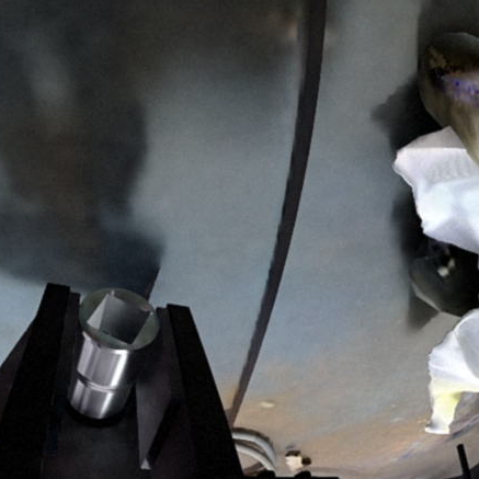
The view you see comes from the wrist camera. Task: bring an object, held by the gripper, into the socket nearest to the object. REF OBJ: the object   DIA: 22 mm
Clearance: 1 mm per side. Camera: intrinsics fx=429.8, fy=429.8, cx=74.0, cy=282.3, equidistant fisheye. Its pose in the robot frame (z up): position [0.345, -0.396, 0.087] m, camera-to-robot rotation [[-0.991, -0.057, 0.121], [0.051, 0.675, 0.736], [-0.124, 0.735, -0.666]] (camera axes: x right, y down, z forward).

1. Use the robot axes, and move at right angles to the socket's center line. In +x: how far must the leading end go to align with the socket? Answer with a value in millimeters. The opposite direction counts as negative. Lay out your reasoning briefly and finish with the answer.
Move right ≈ 0.3 mm, along [-0.97, 0.16, 0.20]
Move away from the camera ≈ -0.1 mm, along [-0.20, 0.03, -0.98]
x: 0.3 × -0.97 + -0.1 × -0.2 = -0.3 mm
So: -0.3
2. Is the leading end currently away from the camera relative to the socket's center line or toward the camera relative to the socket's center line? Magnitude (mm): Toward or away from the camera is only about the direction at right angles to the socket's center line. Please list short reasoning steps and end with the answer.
Leading end at [96, 392], socket at [96, 394]
Gap along the axis ≈ 0.9 mm
Pushed straight in, it lands at [96, 393]
Its miss has a component of 0.2 px away from the camera
Scale that way ≈ 2.68 px/mm
Offset = 0.2 / 2.68 = 0.1 mm
So: away, 0.1 mm
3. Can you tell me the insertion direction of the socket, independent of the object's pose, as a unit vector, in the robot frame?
[0.16, 0.99, 0.00]
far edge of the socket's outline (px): [107, 365]
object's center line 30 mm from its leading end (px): [113, 335]
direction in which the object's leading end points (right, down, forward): [-0.12, 0.71, 0.69]
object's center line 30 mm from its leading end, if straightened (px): [113, 342]
